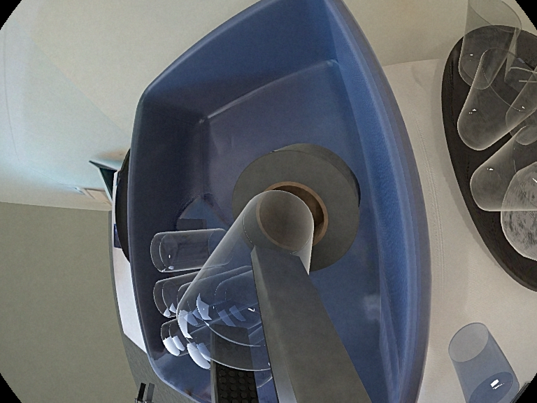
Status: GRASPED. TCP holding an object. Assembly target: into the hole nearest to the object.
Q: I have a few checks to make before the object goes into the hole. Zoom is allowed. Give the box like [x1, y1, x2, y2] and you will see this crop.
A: [80, 140, 320, 380]
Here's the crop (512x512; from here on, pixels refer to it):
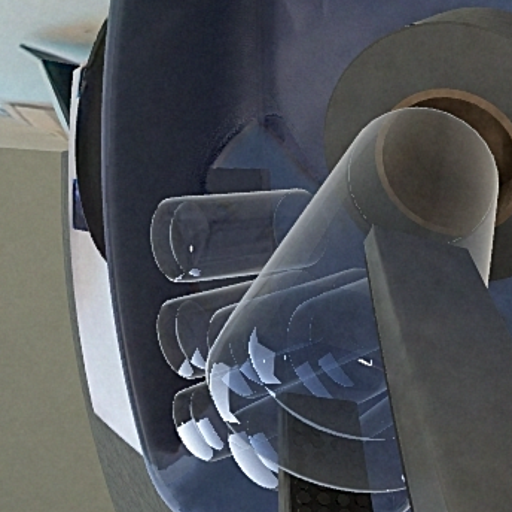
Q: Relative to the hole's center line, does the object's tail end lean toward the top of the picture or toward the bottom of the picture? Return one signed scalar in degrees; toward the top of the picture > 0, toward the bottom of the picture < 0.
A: 3
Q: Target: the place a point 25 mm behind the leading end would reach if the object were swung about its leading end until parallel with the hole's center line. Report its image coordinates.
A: (398, 210)
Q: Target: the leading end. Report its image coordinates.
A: (420, 181)
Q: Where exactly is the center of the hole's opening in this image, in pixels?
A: (448, 166)
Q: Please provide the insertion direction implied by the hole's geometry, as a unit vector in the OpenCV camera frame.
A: [0.36, -0.34, 0.87]
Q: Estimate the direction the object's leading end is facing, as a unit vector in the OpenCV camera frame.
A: [0.19, -0.30, 0.93]
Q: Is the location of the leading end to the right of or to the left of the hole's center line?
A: Left
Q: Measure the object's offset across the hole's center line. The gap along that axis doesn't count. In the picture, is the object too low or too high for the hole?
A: It's too high in the picture.
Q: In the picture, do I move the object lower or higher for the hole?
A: Move it lower in the picture.
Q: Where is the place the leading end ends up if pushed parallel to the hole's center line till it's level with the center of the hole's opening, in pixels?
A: (436, 160)
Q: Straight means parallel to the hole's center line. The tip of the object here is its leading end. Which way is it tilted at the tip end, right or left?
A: left
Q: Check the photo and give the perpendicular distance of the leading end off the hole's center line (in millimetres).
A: 6.2
